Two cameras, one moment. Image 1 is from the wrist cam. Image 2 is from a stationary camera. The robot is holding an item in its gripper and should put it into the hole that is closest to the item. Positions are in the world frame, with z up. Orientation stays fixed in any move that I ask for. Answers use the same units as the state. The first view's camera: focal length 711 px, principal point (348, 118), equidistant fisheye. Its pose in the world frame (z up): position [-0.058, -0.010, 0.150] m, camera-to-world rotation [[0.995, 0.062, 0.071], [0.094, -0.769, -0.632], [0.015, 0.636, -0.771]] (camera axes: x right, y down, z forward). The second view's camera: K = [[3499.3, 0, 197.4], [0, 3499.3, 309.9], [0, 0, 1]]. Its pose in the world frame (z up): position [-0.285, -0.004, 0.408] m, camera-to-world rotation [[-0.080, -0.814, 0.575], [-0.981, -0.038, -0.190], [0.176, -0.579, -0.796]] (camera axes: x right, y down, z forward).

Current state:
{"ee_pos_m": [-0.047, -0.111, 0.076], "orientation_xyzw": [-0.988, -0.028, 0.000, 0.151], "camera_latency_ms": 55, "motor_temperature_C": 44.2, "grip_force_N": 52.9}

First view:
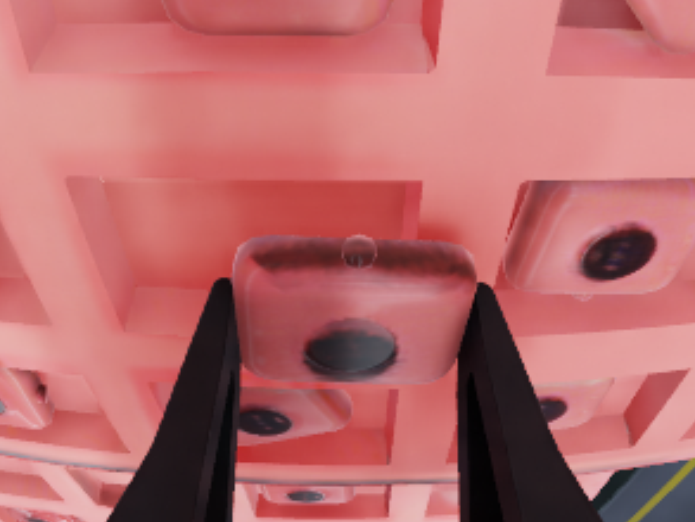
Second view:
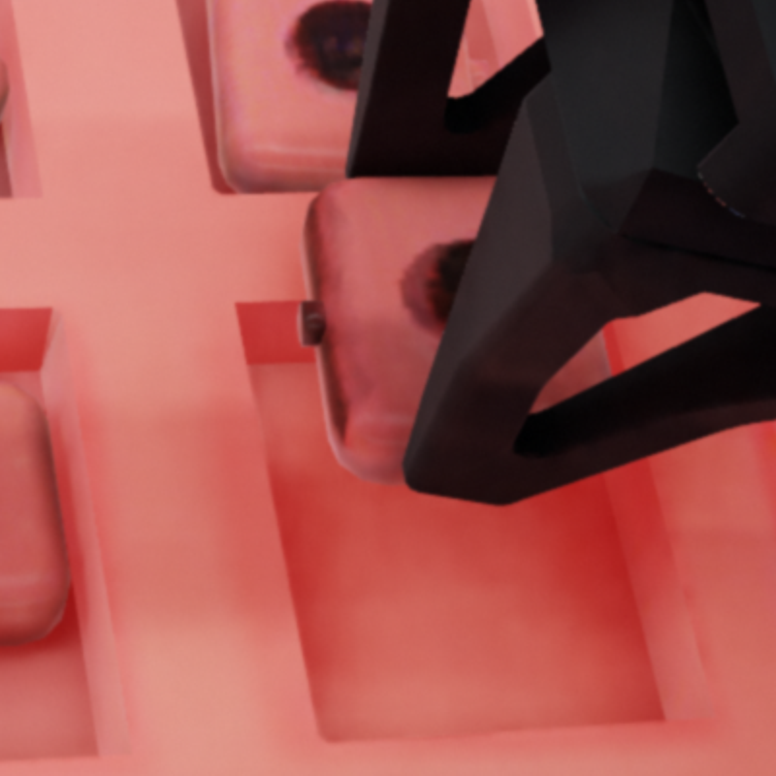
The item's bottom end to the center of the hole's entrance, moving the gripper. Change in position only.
[-0.019, -0.001, -0.007]
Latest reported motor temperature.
44.2 C
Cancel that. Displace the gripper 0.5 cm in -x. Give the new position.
[-0.052, -0.111, 0.076]
